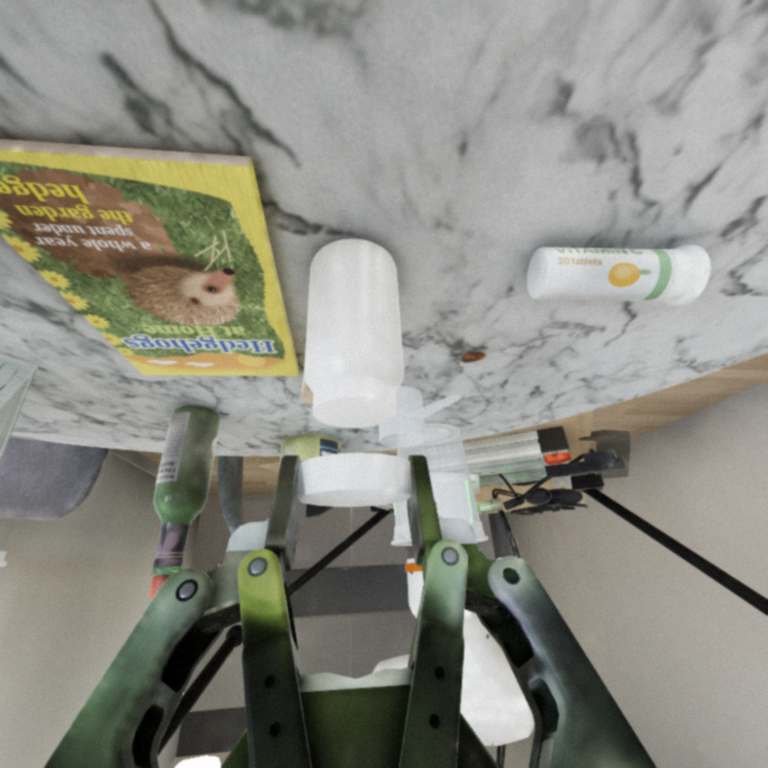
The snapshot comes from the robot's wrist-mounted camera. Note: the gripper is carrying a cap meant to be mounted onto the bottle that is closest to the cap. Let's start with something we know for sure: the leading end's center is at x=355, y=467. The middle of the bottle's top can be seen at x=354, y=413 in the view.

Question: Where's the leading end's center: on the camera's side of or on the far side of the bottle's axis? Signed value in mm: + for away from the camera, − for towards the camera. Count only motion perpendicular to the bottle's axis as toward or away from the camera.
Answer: -17
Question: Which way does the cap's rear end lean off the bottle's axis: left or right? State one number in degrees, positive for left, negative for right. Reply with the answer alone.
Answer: 0
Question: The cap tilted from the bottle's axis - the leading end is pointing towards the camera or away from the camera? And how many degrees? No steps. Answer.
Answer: 1 degree towards
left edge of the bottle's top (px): x=312, y=414
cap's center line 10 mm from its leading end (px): x=355, y=491
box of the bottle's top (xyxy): [312, 396, 396, 428]
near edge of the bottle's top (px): x=354, y=396
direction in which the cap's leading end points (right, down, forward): [-0.03, -0.91, 0.42]
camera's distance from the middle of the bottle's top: 18.6 cm
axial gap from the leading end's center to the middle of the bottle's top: 31 mm
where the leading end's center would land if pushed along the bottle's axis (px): x=355, y=400
